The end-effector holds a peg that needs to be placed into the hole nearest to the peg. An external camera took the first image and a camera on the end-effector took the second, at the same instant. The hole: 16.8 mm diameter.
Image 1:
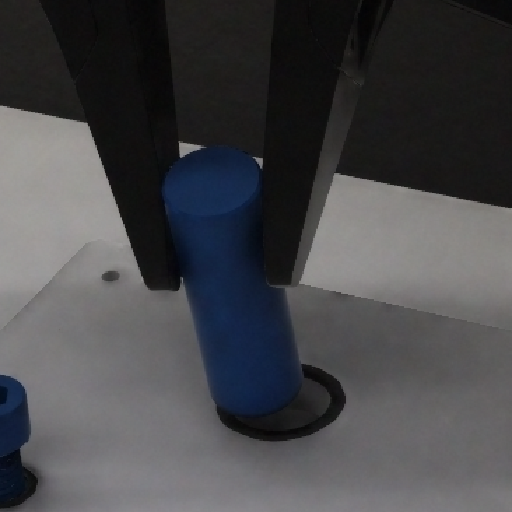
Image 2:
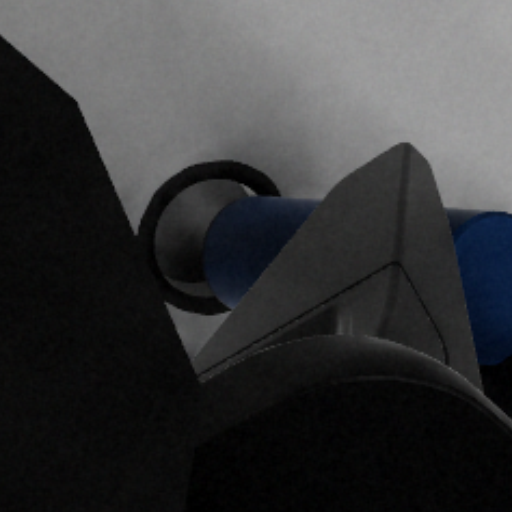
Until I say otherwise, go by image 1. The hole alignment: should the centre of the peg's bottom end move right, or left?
right

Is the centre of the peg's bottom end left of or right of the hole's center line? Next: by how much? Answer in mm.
left, 3.7 mm

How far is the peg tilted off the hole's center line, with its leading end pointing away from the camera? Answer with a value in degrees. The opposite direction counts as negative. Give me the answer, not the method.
+14.4

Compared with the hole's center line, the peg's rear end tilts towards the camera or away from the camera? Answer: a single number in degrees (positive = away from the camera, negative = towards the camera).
-14.4

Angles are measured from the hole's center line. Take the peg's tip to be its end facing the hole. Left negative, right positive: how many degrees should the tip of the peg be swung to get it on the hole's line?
-4.5°

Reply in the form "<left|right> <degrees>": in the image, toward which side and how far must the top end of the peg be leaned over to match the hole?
right 4.5

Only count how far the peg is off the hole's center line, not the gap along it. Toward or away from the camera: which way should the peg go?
Away from the camera

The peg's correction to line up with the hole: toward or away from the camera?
Away

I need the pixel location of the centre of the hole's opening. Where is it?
(280, 400)

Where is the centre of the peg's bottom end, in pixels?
(256, 383)

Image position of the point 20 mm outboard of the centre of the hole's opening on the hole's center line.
(271, 302)

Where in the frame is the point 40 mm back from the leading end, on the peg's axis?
(220, 221)

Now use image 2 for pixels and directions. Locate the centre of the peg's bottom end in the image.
(251, 253)

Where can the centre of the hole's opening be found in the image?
(214, 239)

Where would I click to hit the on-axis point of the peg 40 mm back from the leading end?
(439, 279)

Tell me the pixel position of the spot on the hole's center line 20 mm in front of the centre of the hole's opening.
(263, 279)

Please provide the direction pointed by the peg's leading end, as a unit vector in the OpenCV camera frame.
[-0.59, 0.00, 0.81]

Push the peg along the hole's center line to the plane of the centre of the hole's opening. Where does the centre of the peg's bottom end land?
(240, 244)

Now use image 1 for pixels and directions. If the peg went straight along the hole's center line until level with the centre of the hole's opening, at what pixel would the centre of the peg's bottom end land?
(258, 406)
